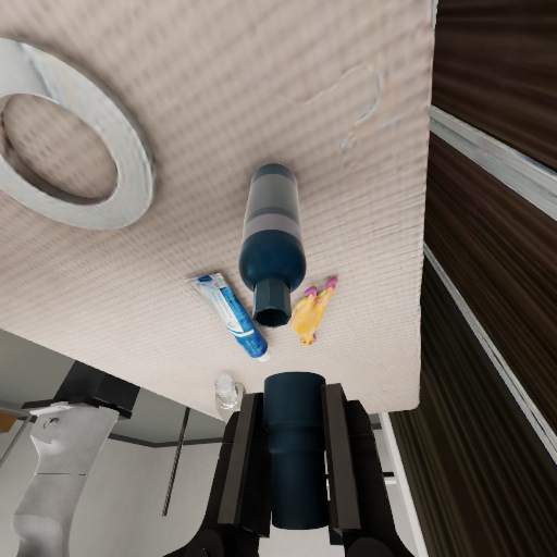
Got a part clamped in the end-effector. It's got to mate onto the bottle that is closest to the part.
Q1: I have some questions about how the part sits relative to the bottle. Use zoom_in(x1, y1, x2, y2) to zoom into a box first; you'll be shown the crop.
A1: zoom_in(140, 217, 480, 557)
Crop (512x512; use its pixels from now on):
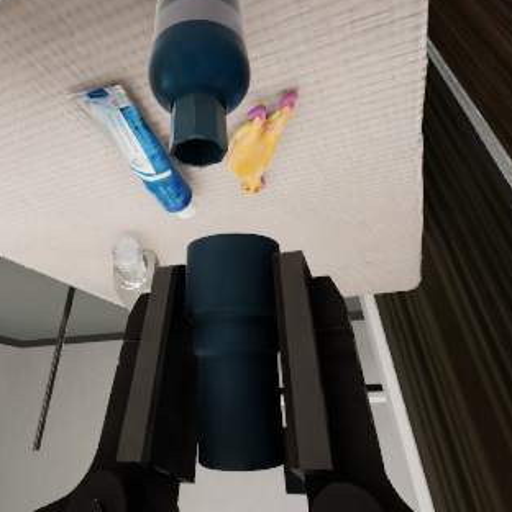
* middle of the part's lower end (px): (232, 245)
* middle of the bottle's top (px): (198, 152)
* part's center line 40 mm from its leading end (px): (247, 452)
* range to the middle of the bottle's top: 11.7 cm
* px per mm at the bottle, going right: 3.1
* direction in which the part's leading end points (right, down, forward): [-0.03, -0.79, 0.61]
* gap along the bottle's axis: 28.4 mm
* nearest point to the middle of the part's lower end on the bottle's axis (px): (197, 243)
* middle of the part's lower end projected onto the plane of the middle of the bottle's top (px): (228, 155)
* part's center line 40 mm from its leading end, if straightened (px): (244, 454)

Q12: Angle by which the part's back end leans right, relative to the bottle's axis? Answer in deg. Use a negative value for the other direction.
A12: +1

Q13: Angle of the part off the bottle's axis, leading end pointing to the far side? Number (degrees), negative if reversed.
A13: -5

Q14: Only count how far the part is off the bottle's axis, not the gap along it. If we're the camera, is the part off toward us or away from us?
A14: away from us

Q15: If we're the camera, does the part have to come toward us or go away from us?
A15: toward us
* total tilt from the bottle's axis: 5°
